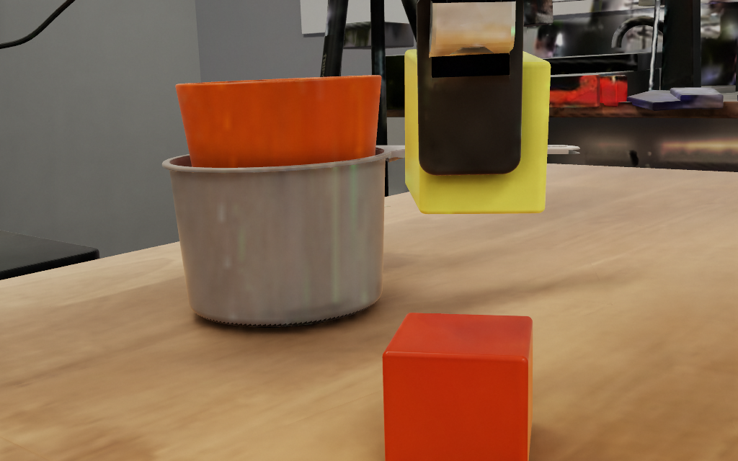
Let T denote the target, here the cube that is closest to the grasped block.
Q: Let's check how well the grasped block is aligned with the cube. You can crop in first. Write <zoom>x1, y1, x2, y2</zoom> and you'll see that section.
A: <zoom>330, 50, 650, 370</zoom>
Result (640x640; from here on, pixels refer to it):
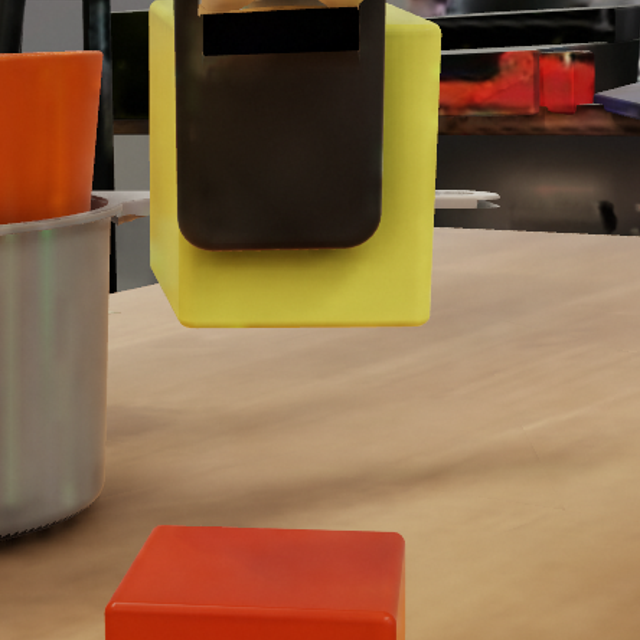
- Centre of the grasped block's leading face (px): (281, 298)
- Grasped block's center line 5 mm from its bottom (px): (281, 258)
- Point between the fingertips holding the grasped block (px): (270, 209)
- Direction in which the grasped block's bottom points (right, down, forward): [0.01, 0.95, 0.30]
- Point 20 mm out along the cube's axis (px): (258, 400)
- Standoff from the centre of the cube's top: 30.8 mm
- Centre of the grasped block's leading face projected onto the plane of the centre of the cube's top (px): (285, 544)
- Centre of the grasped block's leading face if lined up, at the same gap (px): (256, 309)
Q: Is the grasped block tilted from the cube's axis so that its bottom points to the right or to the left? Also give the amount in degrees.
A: Left, 2°
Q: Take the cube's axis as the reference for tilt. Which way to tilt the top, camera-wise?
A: Away from the camera.
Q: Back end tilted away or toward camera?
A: toward
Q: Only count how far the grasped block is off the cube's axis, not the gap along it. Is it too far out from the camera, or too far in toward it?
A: Too far out from the camera, 7.9 mm.
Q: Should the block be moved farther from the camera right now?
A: No
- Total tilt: 7°
